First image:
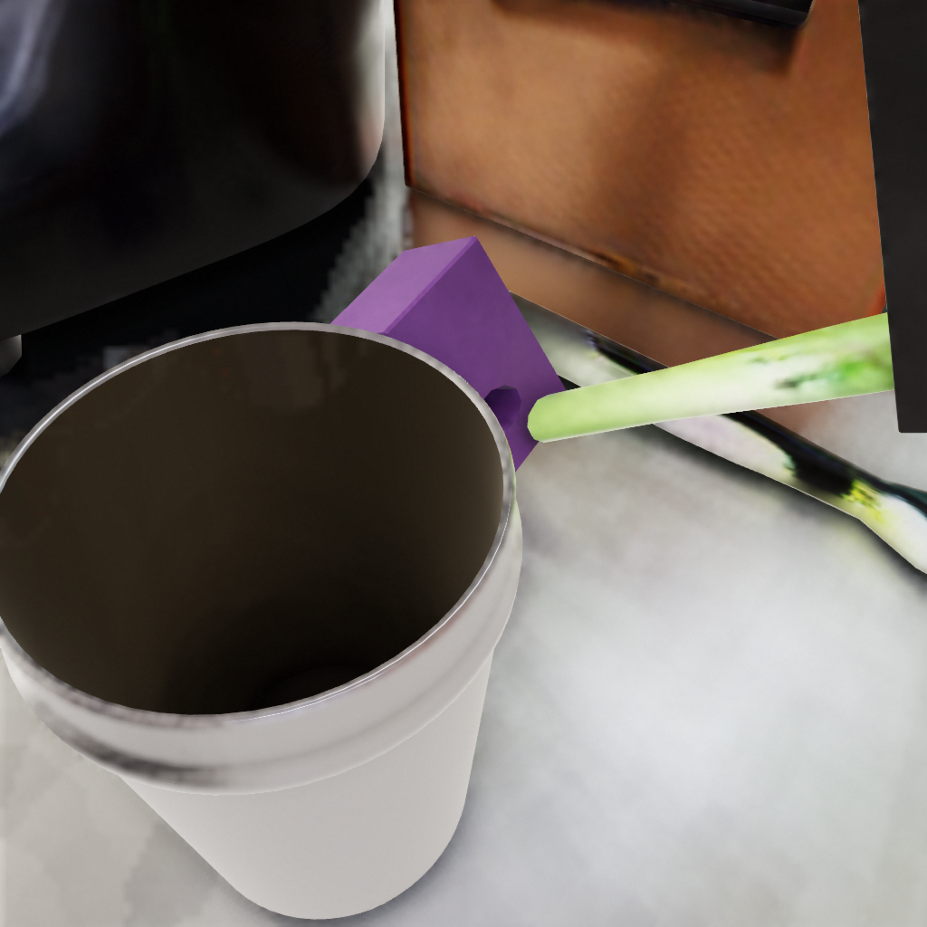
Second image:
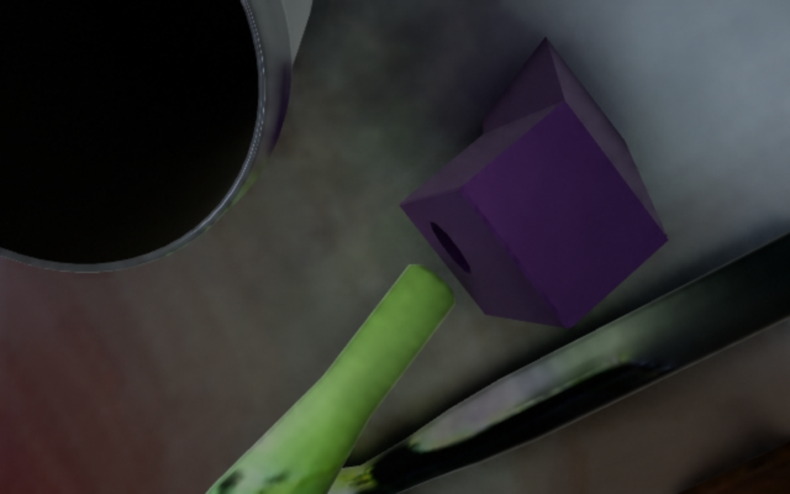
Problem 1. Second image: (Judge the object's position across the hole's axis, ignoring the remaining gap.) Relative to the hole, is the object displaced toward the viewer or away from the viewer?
Away from the viewer

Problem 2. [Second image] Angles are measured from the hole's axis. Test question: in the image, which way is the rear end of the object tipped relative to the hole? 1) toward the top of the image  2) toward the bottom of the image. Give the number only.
2

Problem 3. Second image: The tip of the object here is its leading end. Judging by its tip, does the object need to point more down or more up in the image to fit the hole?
down

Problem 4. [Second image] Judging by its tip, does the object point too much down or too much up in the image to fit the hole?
up

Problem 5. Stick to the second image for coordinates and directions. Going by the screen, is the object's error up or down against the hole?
The error is down on the screen.

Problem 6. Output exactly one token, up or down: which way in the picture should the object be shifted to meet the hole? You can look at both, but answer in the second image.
up

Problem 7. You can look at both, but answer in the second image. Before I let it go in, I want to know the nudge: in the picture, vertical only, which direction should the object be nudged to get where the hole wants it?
Up
